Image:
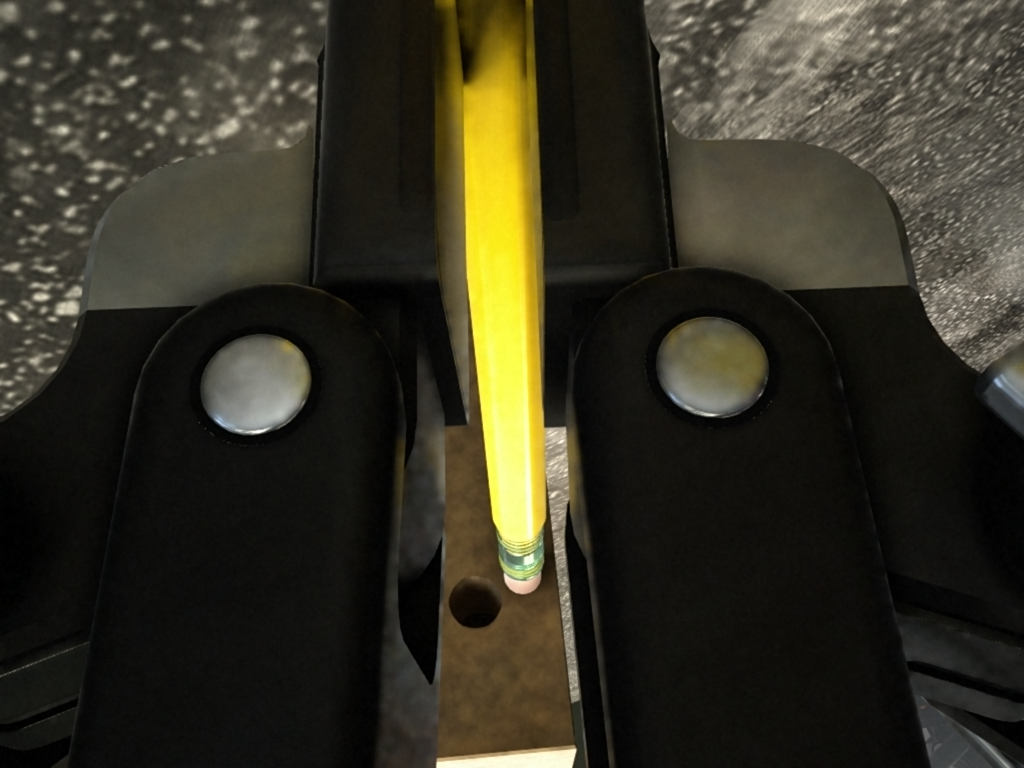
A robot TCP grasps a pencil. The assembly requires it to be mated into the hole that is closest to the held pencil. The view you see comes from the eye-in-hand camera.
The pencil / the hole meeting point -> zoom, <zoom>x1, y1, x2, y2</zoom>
<zoom>390, 460, 650, 720</zoom>
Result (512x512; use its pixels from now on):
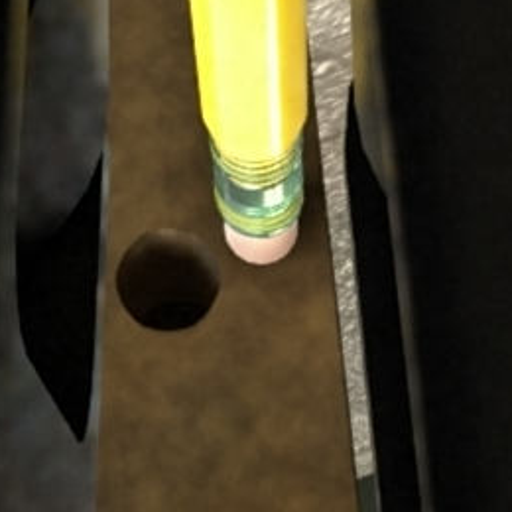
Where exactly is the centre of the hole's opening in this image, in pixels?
(168, 279)
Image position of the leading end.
(261, 232)
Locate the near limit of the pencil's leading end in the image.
(265, 266)
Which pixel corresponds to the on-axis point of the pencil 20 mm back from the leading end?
(256, 138)
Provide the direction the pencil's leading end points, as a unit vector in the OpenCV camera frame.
[0.03, 0.52, 0.85]
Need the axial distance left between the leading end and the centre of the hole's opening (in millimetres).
1.5
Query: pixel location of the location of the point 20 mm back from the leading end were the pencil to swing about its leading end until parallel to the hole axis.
(259, 158)
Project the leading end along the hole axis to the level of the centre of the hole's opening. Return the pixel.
(261, 237)
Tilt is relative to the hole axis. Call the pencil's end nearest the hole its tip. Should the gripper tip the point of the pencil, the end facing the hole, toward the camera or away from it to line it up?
Away from it
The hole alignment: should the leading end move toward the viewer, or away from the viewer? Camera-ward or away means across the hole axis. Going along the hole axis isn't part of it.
toward
